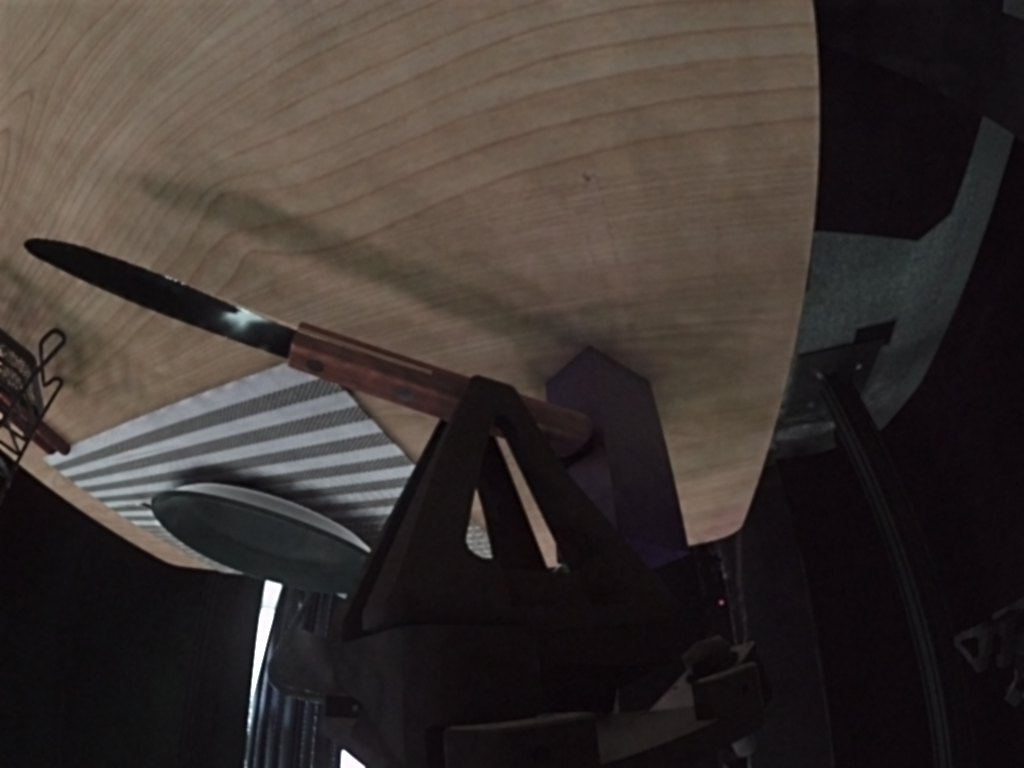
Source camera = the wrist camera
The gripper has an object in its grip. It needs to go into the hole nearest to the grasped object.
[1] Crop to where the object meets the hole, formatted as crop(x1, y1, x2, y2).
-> crop(540, 380, 650, 490)
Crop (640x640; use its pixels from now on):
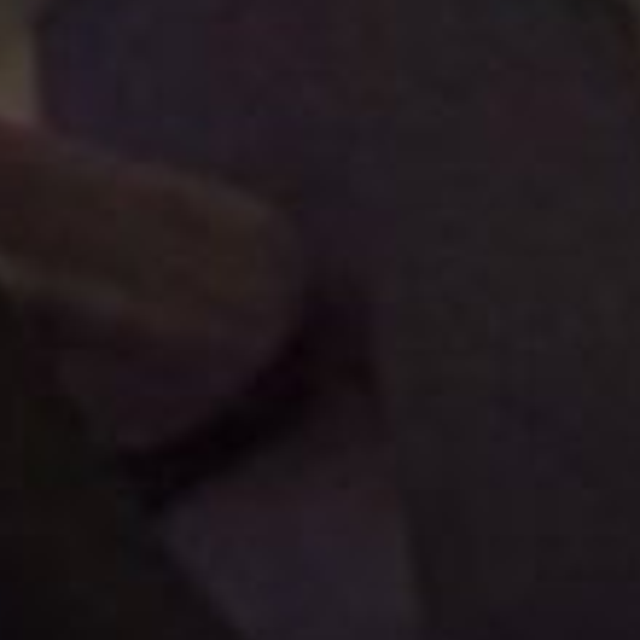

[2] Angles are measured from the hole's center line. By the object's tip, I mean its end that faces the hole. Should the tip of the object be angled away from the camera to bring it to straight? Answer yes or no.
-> yes

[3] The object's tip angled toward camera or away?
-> toward

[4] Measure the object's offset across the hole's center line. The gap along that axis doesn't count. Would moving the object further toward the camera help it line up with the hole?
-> No

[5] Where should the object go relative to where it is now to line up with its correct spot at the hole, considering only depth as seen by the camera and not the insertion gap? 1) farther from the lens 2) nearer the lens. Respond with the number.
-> 1

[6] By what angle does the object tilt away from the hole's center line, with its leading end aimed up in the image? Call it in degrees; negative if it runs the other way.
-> 5.0

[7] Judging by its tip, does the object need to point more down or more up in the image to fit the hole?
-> down
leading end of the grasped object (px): (243, 341)
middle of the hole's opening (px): (206, 400)
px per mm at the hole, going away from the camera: 9.8
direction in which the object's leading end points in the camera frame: [0.87, 0.31, 0.39]
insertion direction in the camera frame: [0.81, 0.39, 0.44]
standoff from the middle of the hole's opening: 1.8 mm
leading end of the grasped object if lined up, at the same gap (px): (185, 391)
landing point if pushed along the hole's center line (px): (264, 350)
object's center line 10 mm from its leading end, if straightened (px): (116, 285)
